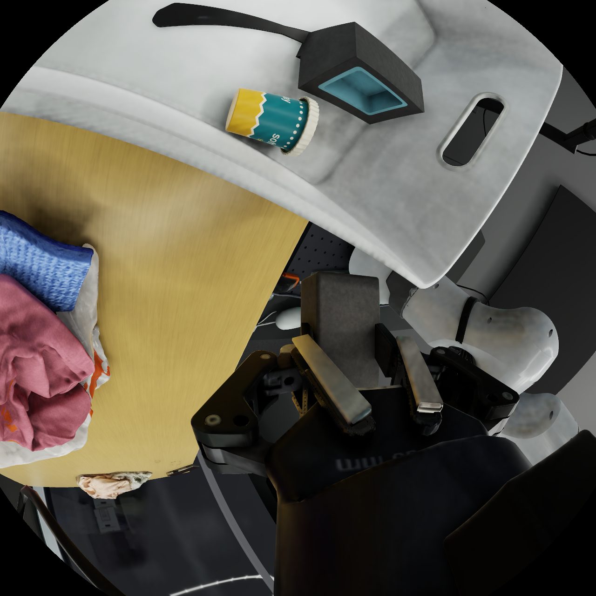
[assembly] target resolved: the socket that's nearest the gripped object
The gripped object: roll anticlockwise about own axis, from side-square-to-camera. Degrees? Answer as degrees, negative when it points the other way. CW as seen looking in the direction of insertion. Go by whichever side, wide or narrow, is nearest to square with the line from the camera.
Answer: -29

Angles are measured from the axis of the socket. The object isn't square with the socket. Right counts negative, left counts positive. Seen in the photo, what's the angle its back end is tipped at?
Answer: -8°

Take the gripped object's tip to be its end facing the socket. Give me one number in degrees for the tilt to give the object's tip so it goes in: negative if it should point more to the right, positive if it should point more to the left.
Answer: -8°

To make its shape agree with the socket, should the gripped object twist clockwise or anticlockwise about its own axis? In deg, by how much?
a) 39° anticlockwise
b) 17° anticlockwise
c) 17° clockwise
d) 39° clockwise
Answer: c

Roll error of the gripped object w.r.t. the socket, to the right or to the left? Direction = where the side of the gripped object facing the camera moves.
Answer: left

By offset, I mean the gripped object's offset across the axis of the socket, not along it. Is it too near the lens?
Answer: No

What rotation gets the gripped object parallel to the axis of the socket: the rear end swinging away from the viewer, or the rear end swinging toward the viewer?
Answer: away

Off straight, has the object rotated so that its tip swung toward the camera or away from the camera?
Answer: Away from the camera

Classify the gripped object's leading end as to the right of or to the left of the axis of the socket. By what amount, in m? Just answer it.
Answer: left, 0.012 m

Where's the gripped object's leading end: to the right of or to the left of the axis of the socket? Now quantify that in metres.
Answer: left, 0.012 m

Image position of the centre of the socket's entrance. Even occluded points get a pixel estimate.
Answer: (365, 94)

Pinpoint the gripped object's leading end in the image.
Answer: (339, 277)

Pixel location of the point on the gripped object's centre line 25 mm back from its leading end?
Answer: (340, 312)

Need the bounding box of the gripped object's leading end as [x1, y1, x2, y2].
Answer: [300, 270, 379, 283]

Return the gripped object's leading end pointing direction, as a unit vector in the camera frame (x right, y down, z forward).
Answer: [0.00, -0.99, 0.12]

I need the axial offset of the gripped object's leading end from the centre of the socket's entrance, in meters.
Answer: 0.143 m

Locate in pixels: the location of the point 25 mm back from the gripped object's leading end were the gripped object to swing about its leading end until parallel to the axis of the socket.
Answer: (336, 310)

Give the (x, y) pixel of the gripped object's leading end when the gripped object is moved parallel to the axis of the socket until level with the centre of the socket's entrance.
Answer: (349, 97)
